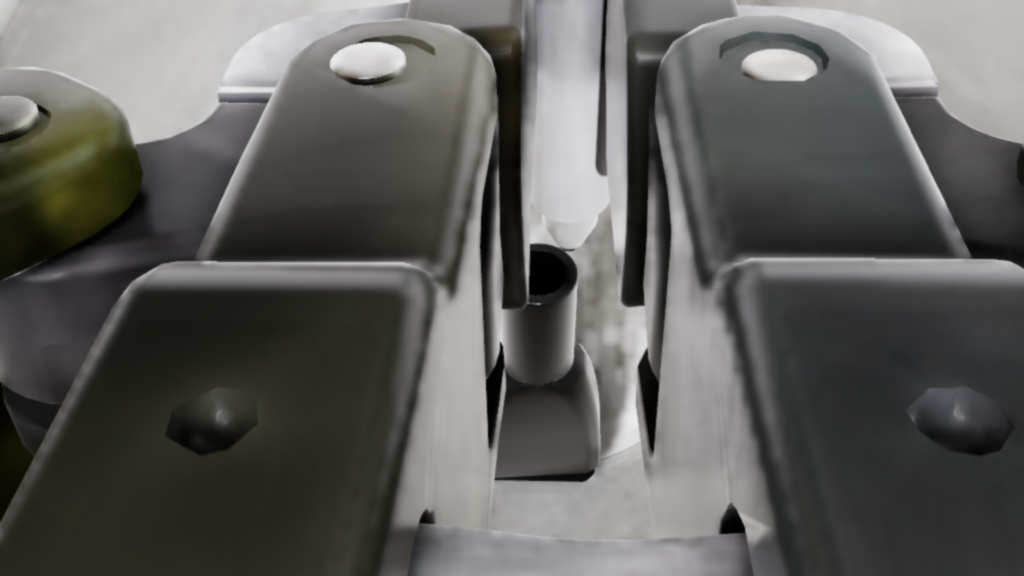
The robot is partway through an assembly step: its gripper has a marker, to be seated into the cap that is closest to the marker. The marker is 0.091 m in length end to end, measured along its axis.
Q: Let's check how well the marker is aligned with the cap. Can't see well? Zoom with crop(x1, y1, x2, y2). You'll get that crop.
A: crop(460, 40, 790, 370)
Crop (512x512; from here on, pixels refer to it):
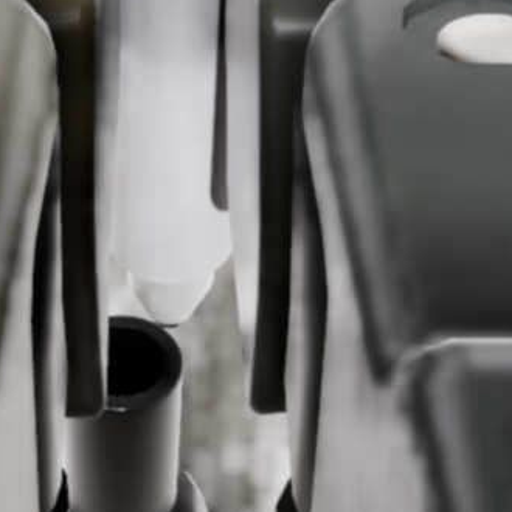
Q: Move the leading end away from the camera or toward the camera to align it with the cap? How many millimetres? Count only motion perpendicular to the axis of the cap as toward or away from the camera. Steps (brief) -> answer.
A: Leading end at (169, 326), cap at (121, 360)
Gap along the axis ≈ 1.0 mm
Pushed straight in, it lands at (169, 334)
Its miss has a component of 27.9 px away from the camera
Scale that way ≈ 9.39 px/mm
Offset = 27.9 / 9.39 = 3.0 mm
So: 3.0 mm toward
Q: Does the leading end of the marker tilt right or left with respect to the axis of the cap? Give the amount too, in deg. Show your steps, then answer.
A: Leading end at (169, 326)
30 mm back along its center line: (173, 118)
If it were straight, that would be at (181, 48)
The difference has a component of 7.0 px left
At about 14.58 px/mm, that's 7.0 / 14.58 = 0.5 mm
Its back end leans asin(0.5 / 30) = 1° that way, so its leading end points right
So: 1° right
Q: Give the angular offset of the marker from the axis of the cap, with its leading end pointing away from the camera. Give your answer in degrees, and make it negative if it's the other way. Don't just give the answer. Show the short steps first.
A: Leading end at (169, 326)
30 mm back along its center line: (173, 118)
If it were straight, that would be at (181, 48)
The difference has a component of 63.3 px toward the camera
At about 9.96 px/mm, that's 63.3 / 9.96 = 6.4 mm
Its back end leans asin(6.4 / 30) = 12° that way, so its leading end points away from the camera
So: 12
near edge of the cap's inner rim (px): (119, 396)
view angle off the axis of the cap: 39°
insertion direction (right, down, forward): [0.01, 0.62, 0.78]
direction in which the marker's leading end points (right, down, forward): [0.03, 0.44, 0.90]
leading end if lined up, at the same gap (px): (121, 352)
